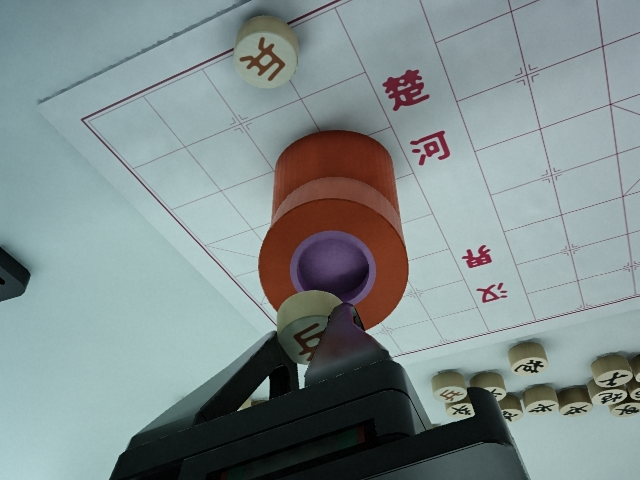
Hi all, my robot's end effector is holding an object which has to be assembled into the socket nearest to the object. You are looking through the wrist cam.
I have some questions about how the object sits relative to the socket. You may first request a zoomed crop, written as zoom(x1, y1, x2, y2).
zoom(200, 170, 410, 380)
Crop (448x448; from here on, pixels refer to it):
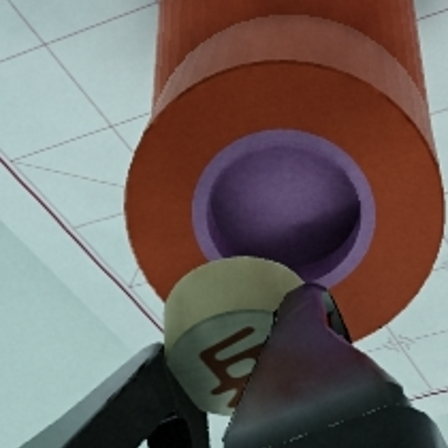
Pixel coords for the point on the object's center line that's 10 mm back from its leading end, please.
(242, 354)
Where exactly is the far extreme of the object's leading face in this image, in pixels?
(227, 361)
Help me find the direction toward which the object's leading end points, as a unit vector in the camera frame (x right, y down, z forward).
[-0.09, -0.61, 0.79]
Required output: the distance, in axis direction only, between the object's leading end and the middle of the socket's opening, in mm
21.0
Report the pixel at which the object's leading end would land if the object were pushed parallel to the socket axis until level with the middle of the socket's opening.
(247, 255)
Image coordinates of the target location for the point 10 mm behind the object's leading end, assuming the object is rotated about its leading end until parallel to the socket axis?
(233, 339)
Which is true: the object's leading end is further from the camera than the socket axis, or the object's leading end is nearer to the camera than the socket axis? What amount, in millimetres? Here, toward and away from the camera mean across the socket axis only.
8.6 mm further
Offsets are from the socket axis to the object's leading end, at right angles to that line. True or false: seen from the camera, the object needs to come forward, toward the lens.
True
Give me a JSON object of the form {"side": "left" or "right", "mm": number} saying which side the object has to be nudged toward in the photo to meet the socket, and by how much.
{"side": "right", "mm": 5.4}
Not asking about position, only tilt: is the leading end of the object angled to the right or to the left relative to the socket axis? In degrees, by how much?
11 degrees left
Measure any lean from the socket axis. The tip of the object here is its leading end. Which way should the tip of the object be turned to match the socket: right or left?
Right
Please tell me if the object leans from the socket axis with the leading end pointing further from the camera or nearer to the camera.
nearer
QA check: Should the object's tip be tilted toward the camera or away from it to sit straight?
The tip should be tilted 16° away from the camera.
